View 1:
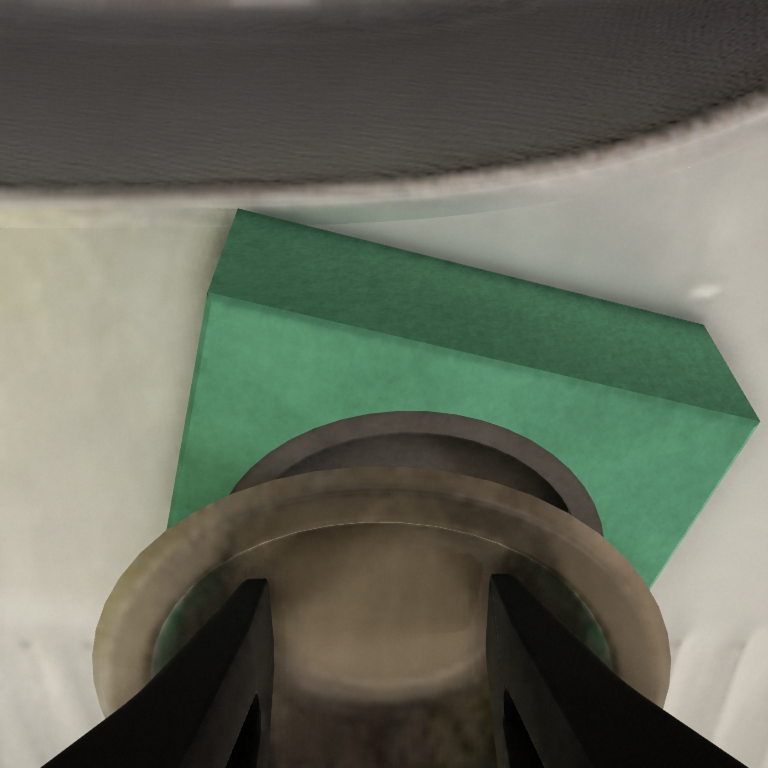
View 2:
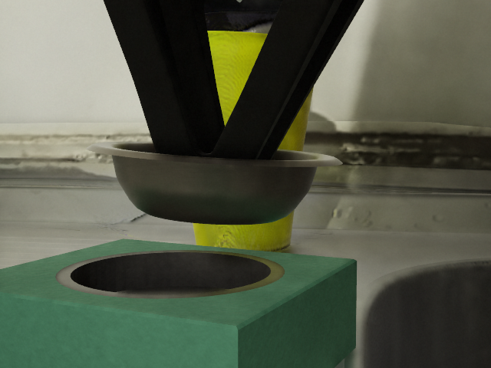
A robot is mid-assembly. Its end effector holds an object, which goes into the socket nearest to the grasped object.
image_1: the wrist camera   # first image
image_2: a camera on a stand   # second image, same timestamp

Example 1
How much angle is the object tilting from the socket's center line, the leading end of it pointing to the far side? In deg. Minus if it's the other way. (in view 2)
1
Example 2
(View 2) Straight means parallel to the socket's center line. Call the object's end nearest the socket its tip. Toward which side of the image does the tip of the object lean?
Left
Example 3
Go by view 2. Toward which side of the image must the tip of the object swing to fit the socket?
Right
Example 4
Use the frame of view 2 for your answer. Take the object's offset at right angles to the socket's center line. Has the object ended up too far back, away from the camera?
Yes
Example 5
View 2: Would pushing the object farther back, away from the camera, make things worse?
Yes
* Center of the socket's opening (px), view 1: [407, 566]
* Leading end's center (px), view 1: [382, 595]
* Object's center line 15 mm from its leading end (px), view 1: [381, 683]
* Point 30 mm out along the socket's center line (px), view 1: [411, 736]
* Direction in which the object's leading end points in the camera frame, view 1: [0.00, -0.52, 0.86]
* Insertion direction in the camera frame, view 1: [0.01, -0.57, 0.82]
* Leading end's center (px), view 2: [212, 214]
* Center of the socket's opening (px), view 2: [172, 270]
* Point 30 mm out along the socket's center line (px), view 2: [170, 162]
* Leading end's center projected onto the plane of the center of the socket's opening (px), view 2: [212, 269]
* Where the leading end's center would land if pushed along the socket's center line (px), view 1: [382, 518]
